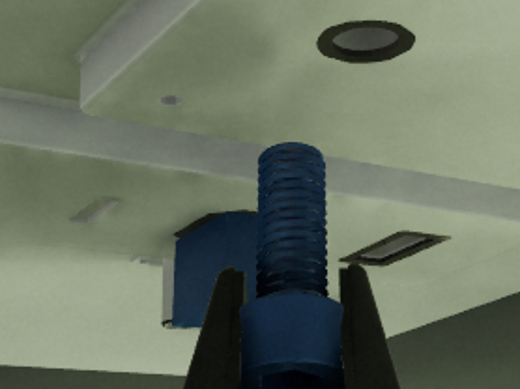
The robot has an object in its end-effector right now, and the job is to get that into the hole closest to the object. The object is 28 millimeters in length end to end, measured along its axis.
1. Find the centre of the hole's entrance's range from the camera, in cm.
15.3 cm
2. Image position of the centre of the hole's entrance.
(365, 42)
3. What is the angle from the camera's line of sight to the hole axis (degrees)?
64.8
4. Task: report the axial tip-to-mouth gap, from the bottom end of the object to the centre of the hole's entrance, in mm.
15.3
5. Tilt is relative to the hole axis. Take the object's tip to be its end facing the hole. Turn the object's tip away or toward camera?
toward
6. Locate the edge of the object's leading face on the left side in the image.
(257, 160)
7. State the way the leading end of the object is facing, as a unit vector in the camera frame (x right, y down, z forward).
[-0.03, -0.80, 0.59]
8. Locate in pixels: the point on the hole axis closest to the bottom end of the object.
(372, 154)
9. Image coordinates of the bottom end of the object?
(291, 159)
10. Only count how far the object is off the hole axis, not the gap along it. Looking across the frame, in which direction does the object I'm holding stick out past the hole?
To the left.
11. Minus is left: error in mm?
-10.0 mm
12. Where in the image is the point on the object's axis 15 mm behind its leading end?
(292, 272)
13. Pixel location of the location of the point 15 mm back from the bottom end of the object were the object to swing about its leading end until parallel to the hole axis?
(295, 280)
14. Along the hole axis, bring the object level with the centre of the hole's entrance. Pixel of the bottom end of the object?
(288, 47)
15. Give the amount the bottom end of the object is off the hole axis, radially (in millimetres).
10.0
